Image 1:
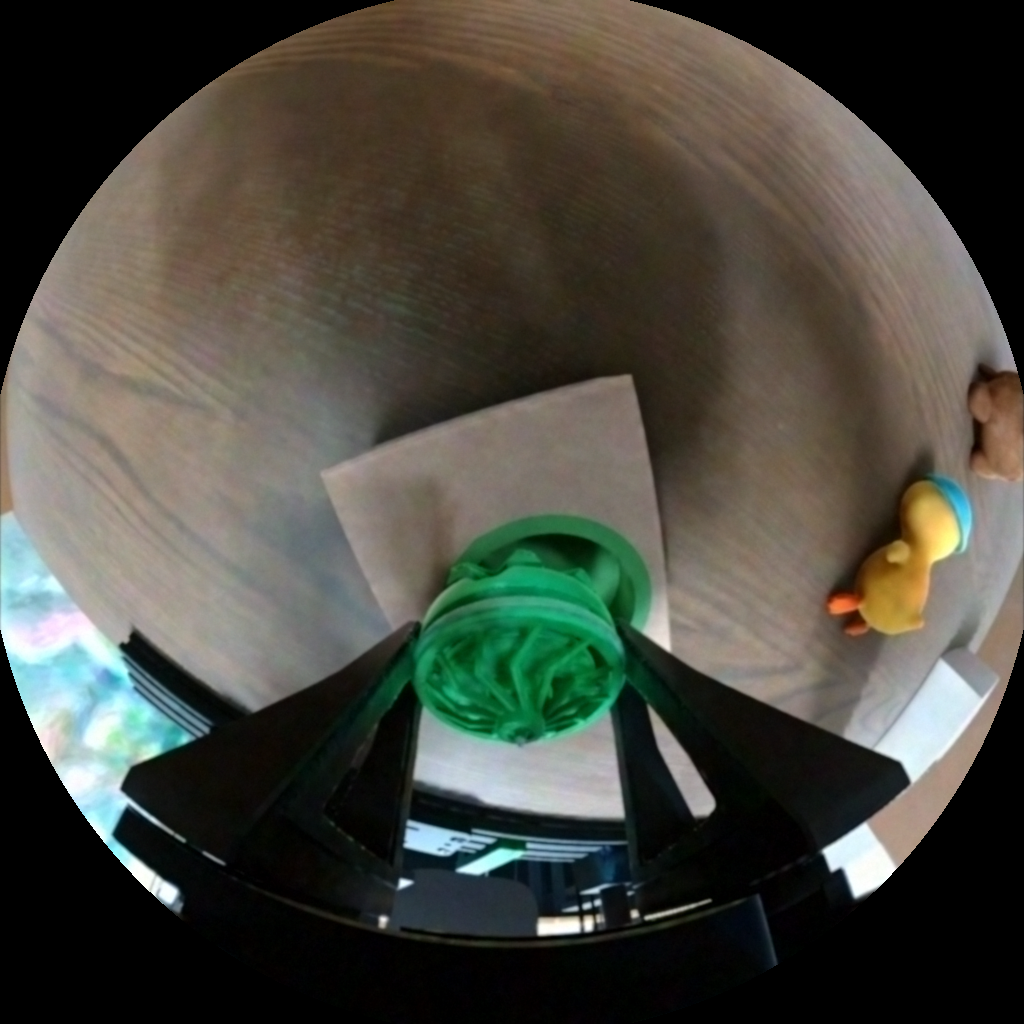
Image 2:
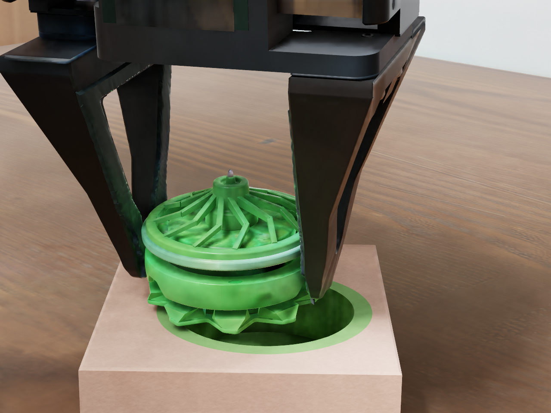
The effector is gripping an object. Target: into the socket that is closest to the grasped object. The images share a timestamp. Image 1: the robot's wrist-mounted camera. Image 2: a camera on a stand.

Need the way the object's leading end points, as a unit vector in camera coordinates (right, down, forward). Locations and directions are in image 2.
[0.01, 0.92, 0.38]

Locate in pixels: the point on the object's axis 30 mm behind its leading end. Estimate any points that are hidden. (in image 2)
(230, 198)

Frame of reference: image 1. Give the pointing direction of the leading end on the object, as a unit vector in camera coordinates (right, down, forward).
[-0.01, -0.41, 0.91]

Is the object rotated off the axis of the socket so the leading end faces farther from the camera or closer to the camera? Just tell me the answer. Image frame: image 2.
farther

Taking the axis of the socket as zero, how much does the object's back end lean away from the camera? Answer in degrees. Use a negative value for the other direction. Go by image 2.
-4.7

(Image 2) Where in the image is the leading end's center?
(233, 293)

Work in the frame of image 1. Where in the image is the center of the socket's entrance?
(548, 615)

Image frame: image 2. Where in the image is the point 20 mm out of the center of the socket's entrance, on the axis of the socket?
(264, 243)

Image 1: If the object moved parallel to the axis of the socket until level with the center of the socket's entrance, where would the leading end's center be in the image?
(516, 617)

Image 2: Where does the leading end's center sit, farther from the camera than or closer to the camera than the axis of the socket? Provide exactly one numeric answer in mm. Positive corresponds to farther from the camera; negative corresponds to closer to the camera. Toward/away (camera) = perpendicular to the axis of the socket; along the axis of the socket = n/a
2

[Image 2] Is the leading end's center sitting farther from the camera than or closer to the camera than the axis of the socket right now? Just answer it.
farther

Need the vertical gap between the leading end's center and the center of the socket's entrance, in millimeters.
4 mm

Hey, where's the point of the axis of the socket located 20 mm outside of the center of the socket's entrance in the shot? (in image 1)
(555, 662)

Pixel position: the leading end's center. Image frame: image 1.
(516, 625)

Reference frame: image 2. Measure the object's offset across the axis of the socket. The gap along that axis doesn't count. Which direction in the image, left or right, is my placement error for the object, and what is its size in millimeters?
Left, 9 mm

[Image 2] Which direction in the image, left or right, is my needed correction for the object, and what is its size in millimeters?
Right, 9 mm

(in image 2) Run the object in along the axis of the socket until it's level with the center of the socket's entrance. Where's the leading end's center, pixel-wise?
(233, 305)

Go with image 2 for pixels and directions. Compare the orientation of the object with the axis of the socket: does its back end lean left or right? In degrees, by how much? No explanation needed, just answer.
left, 1.6 degrees

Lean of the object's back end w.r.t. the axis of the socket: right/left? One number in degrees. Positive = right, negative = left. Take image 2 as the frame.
-1.6

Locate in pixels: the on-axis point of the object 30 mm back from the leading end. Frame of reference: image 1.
(519, 714)

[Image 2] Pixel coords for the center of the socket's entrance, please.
(264, 308)

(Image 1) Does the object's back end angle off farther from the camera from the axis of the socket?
yes

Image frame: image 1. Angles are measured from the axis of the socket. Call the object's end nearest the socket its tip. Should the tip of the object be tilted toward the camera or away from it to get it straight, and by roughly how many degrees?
Away from the camera, 4.9°
